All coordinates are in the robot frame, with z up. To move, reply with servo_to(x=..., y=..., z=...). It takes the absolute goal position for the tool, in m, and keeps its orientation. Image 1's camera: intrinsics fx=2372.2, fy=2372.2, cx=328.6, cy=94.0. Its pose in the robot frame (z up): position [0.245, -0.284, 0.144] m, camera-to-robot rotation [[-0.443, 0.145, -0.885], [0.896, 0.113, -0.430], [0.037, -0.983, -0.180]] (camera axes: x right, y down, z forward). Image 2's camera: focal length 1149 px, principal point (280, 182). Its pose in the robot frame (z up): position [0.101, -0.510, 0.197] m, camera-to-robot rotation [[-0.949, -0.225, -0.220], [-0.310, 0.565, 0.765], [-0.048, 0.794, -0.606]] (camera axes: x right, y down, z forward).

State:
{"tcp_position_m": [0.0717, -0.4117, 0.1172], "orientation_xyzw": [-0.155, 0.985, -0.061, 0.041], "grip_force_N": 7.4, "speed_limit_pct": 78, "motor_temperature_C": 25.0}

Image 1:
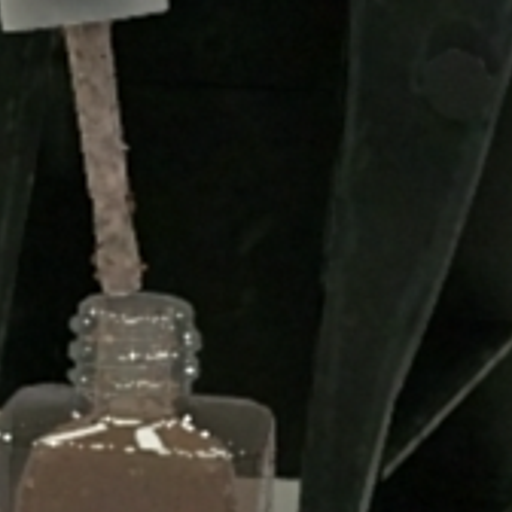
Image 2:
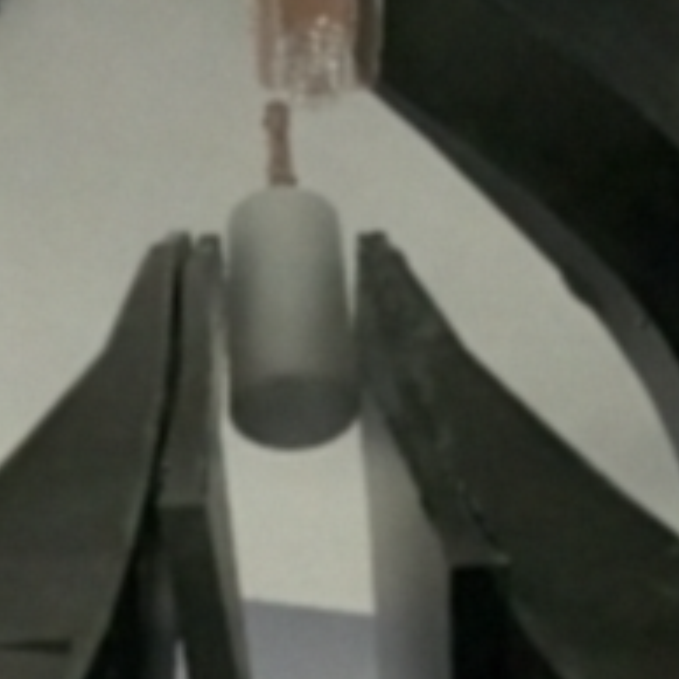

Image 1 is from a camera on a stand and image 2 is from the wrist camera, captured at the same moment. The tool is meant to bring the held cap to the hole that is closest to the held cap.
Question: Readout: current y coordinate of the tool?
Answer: -0.4117
